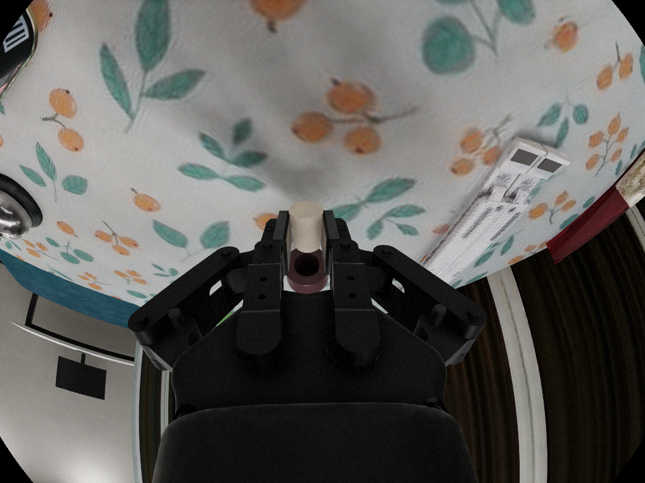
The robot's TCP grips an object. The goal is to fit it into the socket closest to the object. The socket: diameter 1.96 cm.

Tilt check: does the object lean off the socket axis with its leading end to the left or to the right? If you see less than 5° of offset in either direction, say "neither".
neither
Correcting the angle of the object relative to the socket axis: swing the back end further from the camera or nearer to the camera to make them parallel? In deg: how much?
21° nearer
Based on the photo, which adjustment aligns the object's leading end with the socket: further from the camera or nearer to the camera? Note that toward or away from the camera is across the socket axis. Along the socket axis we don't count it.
further
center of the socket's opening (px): [306, 264]
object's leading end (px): [308, 245]
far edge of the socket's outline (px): [305, 253]
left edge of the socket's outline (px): [293, 265]
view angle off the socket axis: 27°
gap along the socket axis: 35.9 mm
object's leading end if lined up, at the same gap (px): [304, 239]
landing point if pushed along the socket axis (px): [309, 269]
